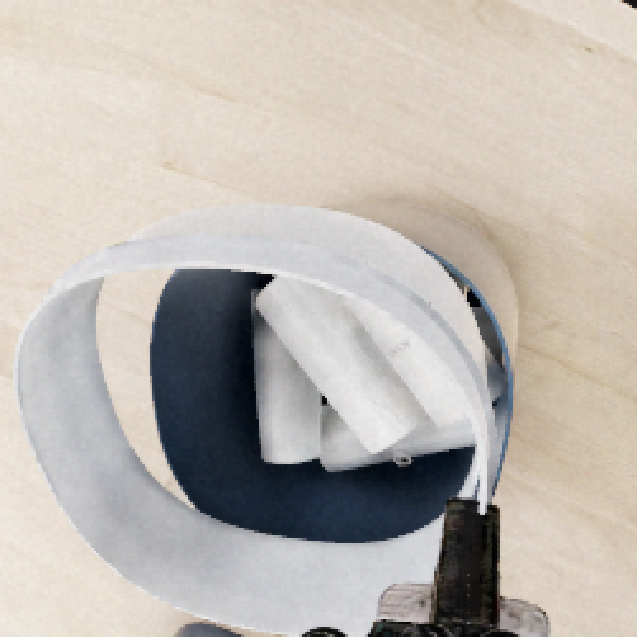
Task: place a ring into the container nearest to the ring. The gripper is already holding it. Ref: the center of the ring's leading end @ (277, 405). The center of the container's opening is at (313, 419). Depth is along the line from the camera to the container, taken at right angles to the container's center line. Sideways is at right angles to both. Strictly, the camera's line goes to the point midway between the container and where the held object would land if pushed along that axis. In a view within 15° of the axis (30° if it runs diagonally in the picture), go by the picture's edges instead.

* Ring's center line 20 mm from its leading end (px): (255, 448)
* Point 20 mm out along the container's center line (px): (292, 447)
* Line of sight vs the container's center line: 33°
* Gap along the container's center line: 19 mm
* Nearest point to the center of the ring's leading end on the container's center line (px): (293, 445)
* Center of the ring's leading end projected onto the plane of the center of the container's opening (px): (298, 382)
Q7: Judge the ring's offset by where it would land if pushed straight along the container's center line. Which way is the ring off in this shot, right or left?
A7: It's off to the left.
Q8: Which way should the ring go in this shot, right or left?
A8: It should go right.
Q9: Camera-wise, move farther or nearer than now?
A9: Farther
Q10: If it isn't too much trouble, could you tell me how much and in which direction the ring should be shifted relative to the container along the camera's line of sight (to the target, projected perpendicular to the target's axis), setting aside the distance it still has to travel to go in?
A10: 7 mm away from the camera
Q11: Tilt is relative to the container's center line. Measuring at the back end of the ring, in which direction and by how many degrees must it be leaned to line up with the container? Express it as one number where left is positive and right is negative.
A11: +10°
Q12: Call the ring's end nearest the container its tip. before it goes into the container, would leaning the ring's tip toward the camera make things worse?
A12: yes
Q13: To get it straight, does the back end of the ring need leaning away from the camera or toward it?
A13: Toward the camera
